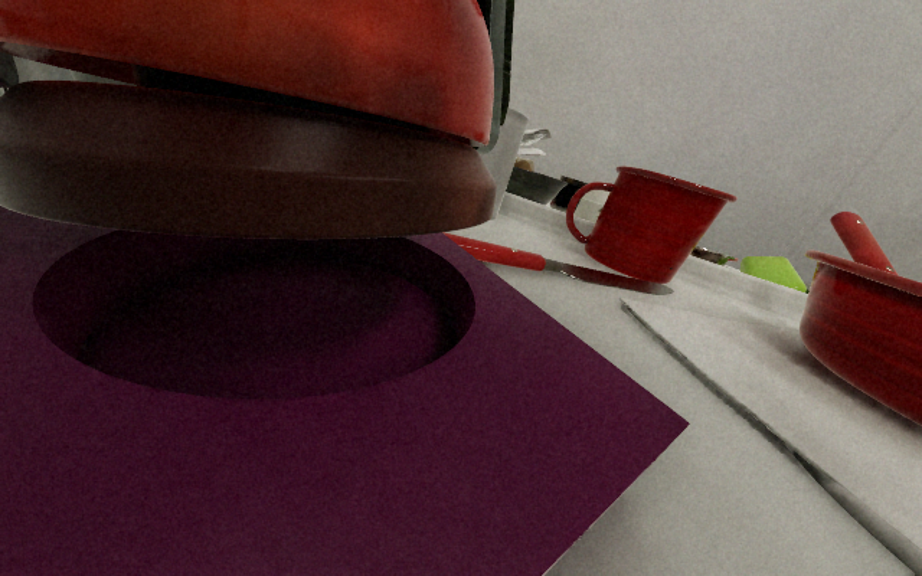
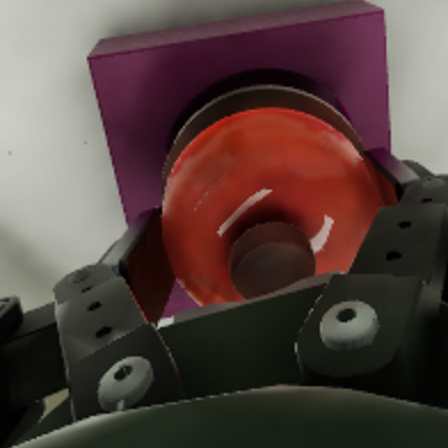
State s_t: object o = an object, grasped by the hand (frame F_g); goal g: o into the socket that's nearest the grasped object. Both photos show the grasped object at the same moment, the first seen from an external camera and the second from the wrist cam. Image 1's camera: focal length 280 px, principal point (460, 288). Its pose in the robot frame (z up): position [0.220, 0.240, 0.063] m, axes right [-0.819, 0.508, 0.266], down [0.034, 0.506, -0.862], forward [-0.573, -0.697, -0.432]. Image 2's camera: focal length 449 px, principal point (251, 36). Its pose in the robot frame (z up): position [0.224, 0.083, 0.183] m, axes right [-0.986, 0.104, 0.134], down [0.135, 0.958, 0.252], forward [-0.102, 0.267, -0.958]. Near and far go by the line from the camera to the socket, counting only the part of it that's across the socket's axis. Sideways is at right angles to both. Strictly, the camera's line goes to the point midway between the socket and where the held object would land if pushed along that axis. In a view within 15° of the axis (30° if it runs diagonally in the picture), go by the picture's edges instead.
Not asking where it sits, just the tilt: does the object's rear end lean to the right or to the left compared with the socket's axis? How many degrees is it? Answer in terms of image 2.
left, 5°
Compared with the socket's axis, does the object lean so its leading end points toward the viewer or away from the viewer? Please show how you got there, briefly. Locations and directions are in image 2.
Leading end at (267, 185)
30 mm back along its center line: (271, 233)
If it were straight, that would be at (284, 245)
The difference has a component of 14.2 px toward the viewer
At about 2.93 px/mm, that's 14.2 / 2.93 = 4.8 mm
Its rear end leans asin(4.8 / 30) = 9° that way, so its leading end points away from the viewer
Final answer: away
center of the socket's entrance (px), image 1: (320, 265)
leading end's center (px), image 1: (319, 196)
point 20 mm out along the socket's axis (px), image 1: (325, 177)
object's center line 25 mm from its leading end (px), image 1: (304, 44)
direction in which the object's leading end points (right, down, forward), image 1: [-0.10, 0.92, 0.39]
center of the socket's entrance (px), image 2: (262, 161)
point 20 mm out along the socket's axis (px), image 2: (272, 191)
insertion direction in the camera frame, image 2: [-0.13, -0.25, 0.96]
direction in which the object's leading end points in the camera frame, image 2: [-0.01, -0.12, 0.99]
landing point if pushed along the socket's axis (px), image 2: (260, 161)
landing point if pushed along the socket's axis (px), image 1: (315, 265)
